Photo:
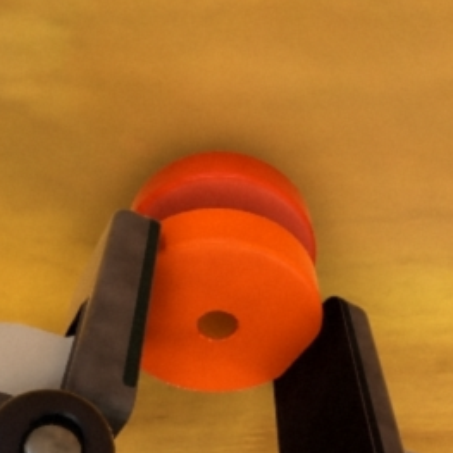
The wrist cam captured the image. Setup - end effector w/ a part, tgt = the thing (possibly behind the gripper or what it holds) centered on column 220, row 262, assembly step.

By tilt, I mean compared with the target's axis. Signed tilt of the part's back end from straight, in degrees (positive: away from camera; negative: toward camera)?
+3°
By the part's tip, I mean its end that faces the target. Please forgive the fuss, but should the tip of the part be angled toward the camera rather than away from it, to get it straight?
No
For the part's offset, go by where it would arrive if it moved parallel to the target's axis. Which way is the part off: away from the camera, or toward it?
away
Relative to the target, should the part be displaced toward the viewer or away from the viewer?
Toward the viewer
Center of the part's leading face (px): [217, 289]
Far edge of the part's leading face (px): [216, 356]
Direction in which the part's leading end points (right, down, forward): [-0.03, -0.65, 0.76]
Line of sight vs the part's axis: 41°
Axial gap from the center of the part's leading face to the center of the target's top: 4 mm
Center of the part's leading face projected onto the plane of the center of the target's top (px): [217, 275]
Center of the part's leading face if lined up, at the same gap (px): [220, 276]
